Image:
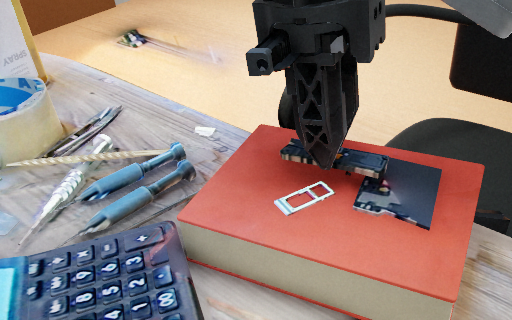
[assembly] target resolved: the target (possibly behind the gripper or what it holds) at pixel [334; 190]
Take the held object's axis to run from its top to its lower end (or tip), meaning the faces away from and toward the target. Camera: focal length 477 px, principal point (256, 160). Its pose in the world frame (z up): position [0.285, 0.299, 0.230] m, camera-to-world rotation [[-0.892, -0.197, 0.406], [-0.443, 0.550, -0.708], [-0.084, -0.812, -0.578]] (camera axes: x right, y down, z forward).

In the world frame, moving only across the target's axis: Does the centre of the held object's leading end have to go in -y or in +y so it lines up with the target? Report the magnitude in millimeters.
12.1 mm +y
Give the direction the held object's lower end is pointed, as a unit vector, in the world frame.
[0.00, 0.02, -1.00]
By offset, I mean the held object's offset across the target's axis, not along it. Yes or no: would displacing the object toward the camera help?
Yes
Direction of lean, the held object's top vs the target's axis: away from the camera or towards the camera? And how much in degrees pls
1° away
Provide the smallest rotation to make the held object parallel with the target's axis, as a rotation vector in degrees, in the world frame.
[-1, 0, 0]
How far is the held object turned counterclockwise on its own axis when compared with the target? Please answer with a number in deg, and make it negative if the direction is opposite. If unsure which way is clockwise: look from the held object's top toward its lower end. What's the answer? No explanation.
1
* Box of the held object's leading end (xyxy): [280, 143, 387, 177]
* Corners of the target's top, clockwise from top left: (259, 122), (485, 164), (459, 302), (174, 217)
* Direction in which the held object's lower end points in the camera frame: [0.07, 0.82, 0.56]
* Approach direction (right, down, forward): [0.08, 0.81, 0.58]
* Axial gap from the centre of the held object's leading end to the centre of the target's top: 14.1 mm
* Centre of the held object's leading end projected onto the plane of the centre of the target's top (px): (332, 177)
